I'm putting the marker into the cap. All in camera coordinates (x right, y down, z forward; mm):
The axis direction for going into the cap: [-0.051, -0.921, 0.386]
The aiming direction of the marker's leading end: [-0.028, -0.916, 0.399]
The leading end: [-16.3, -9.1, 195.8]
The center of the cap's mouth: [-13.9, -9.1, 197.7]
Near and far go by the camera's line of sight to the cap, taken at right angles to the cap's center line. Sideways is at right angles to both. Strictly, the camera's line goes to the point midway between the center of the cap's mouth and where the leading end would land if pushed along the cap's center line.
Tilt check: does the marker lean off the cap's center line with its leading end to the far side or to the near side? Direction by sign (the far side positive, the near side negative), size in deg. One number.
1
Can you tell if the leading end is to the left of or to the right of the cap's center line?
left
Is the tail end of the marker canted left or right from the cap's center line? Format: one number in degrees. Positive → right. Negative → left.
-1
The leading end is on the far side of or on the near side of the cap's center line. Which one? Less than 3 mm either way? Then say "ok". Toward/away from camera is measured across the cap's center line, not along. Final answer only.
ok
